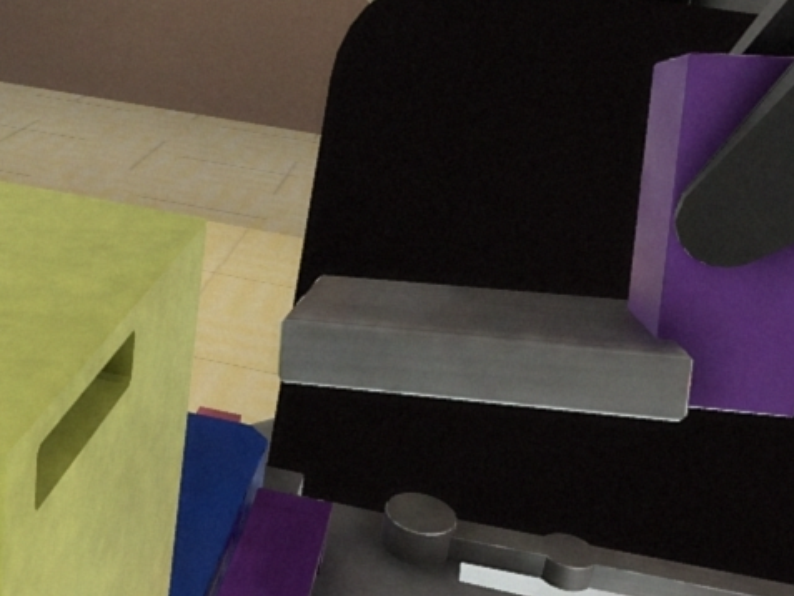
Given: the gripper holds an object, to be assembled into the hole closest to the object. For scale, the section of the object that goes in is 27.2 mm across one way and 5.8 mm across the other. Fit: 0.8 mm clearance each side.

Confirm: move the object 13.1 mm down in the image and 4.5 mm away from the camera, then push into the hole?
No. Swing the object's back end 6° down in the image, pivoting on its leading end. Twist it 12° counterclockwise, as seen from its back end. Then make that move, and push it straight in.
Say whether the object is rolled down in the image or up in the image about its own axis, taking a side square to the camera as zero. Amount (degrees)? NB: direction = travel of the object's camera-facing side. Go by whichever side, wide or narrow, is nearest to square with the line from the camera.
down, 11°
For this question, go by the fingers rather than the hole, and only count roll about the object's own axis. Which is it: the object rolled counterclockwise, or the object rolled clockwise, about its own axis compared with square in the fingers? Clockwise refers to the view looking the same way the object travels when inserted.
clockwise
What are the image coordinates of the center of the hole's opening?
[90, 411]
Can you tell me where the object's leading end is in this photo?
[299, 321]
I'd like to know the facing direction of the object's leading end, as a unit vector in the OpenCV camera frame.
[-0.98, -0.08, 0.17]
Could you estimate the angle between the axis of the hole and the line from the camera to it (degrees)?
74°
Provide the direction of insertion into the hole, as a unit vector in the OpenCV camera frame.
[-0.97, -0.18, 0.16]
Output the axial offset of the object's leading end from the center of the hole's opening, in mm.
20.3 mm
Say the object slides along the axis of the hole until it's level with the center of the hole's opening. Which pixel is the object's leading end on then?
[105, 284]
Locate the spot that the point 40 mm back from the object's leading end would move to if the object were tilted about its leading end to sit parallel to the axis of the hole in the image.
[720, 403]
